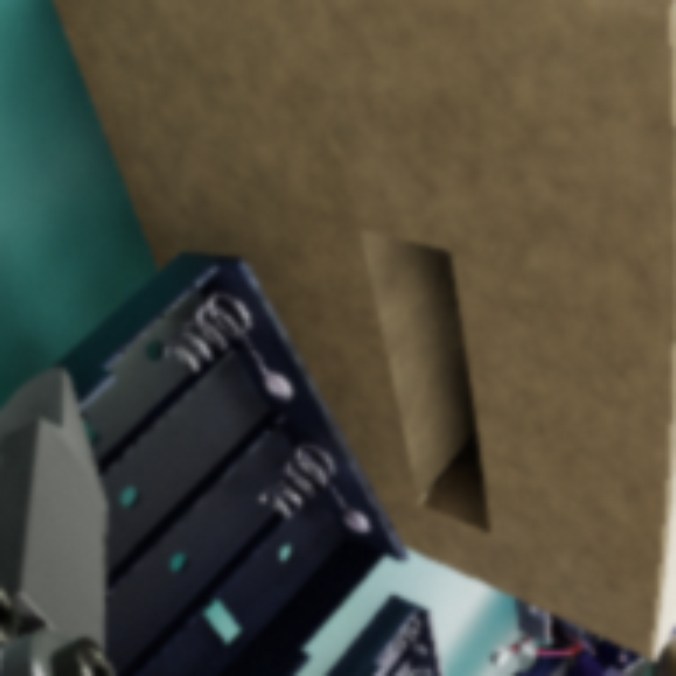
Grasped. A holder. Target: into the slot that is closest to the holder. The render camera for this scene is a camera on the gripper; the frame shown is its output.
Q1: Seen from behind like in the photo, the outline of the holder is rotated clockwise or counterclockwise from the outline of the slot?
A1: counterclockwise
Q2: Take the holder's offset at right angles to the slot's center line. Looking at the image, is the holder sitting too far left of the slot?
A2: Yes
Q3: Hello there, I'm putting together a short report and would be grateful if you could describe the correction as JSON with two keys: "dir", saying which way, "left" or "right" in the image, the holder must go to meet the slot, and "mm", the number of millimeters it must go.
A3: {"dir": "right", "mm": 13}
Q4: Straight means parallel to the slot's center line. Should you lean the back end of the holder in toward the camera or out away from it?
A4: toward
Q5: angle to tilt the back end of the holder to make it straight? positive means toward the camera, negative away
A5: +5.7°
